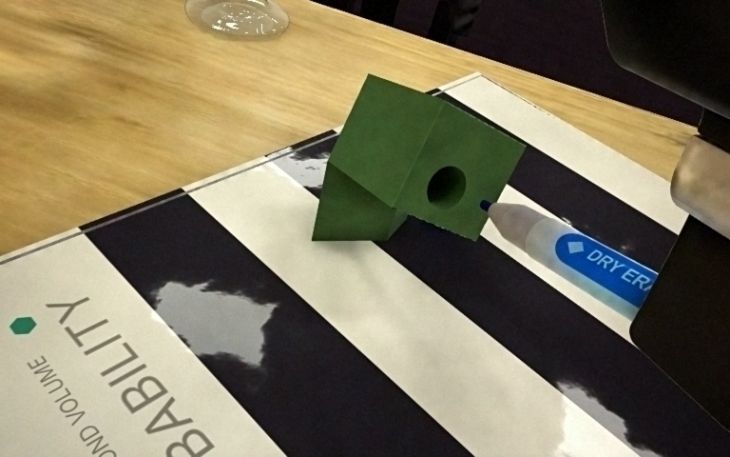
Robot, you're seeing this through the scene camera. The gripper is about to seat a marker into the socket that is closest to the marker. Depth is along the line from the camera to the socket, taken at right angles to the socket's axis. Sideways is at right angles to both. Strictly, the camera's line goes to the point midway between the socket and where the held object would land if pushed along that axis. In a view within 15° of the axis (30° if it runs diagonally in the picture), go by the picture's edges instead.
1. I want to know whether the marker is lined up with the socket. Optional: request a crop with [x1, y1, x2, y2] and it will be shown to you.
[360, 70, 580, 290]
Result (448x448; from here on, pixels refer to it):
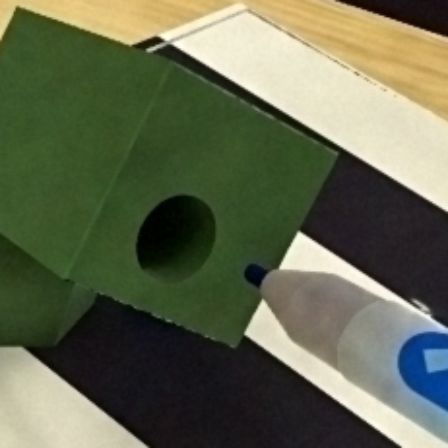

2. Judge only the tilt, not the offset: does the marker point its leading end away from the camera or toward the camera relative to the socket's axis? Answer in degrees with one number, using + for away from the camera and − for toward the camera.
-1

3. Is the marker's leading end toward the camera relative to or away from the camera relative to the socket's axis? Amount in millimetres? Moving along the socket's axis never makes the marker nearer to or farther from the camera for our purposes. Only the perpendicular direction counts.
8.4 mm away

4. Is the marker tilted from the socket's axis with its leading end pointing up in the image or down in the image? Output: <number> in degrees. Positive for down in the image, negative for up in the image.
0

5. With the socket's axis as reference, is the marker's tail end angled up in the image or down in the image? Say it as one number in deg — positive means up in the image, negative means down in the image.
0

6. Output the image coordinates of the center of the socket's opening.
(176, 239)

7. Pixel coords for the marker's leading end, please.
(249, 270)

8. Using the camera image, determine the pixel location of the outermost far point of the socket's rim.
(208, 257)

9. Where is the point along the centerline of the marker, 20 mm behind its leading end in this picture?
(360, 335)

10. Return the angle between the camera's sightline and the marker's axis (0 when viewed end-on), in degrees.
42

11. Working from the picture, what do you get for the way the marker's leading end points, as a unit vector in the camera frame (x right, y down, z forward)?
[-0.42, -0.37, 0.83]

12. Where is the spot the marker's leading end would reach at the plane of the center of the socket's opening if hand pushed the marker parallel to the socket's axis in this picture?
(229, 259)

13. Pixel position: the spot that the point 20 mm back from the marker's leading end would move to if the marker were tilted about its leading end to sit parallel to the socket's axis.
(359, 333)

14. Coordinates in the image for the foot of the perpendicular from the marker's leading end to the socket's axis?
(195, 250)
